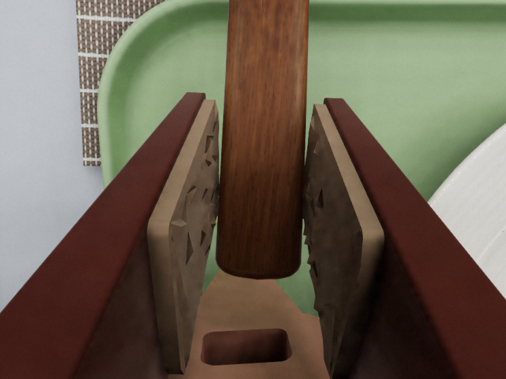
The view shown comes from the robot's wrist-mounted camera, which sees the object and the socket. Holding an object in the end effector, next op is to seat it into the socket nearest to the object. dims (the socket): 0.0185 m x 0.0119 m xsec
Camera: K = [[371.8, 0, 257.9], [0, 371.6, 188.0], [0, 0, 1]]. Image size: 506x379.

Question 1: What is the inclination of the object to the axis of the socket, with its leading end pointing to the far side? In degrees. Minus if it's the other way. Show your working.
If it were straight, the object would be seen about 67° from end-on
It's seen about 72° from end-on
Its back end leans 72 - 67 = 5° to the far side, so its leading end points to the near side
=> -5
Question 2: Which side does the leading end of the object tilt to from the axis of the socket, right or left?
left
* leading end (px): (258, 275)
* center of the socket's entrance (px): (245, 345)
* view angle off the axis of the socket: 57°
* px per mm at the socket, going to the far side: 2.8
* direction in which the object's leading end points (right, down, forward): [-0.04, 1.00, 0.08]
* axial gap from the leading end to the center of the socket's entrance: 15.6 mm
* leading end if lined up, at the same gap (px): (243, 275)
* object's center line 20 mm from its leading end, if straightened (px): (255, 177)
